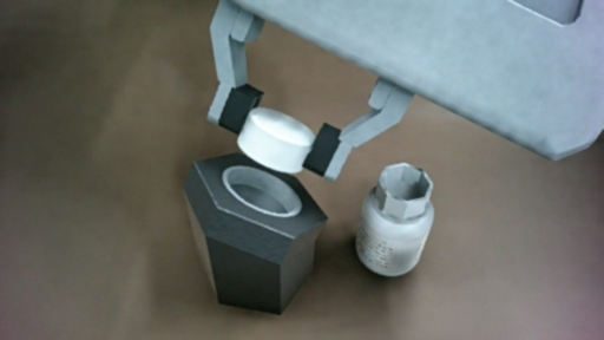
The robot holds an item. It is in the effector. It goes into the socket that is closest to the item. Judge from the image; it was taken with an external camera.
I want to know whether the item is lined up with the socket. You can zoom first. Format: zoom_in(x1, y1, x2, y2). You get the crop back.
zoom_in(160, 70, 350, 260)
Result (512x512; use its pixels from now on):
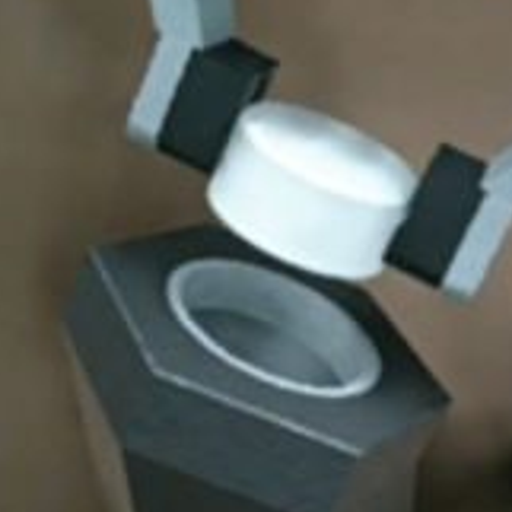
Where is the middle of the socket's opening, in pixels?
[276, 324]
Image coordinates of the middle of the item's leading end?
[296, 227]
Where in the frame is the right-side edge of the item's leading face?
[383, 267]
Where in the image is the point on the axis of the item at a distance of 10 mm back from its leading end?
[322, 171]
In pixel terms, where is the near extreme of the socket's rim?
[255, 368]
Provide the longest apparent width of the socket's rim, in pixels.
204 px
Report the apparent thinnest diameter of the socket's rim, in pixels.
91 px
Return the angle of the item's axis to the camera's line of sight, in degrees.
69 degrees
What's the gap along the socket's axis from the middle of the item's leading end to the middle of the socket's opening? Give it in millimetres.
19 mm
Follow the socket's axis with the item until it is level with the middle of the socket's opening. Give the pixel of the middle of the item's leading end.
[250, 323]
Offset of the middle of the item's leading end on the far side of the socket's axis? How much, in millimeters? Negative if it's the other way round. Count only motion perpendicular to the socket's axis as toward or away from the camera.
-4
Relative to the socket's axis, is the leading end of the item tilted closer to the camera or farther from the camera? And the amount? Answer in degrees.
Closer, 1 degree
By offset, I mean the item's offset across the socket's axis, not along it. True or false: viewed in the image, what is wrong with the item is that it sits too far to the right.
False
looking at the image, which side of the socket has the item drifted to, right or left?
left
